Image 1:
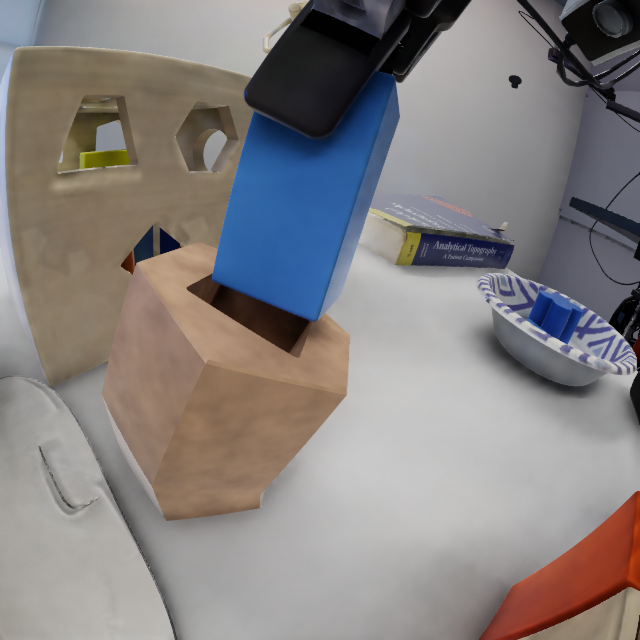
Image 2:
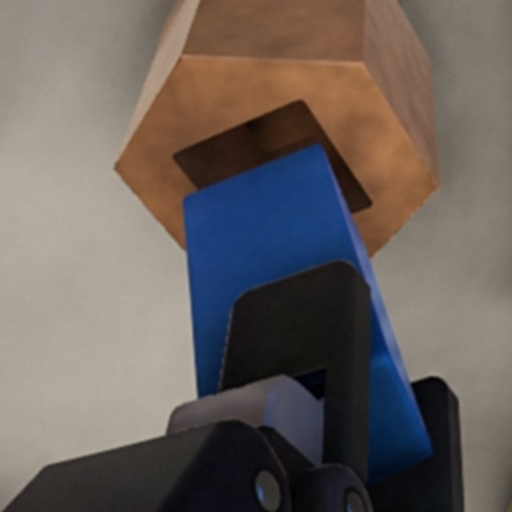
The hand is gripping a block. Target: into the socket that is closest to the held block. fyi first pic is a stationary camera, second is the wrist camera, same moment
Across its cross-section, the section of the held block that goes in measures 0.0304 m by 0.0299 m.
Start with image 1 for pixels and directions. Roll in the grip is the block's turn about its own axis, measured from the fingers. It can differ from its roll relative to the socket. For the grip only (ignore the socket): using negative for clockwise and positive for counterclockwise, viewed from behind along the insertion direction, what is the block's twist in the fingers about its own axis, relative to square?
-10°
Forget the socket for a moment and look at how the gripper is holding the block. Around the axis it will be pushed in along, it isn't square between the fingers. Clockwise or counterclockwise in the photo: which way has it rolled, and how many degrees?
clockwise, 10 degrees
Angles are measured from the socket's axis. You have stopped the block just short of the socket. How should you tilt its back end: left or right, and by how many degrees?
Right, 14°
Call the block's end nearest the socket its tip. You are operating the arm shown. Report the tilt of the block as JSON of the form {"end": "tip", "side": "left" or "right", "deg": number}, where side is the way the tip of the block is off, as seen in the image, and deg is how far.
{"end": "tip", "side": "right", "deg": 14}
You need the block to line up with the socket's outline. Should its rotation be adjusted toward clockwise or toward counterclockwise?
It should be adjusted toward counterclockwise.
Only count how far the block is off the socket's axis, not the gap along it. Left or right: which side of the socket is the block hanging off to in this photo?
right
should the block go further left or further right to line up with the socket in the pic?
further left
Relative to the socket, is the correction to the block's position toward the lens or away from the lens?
Toward the lens
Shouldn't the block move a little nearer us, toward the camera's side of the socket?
Yes
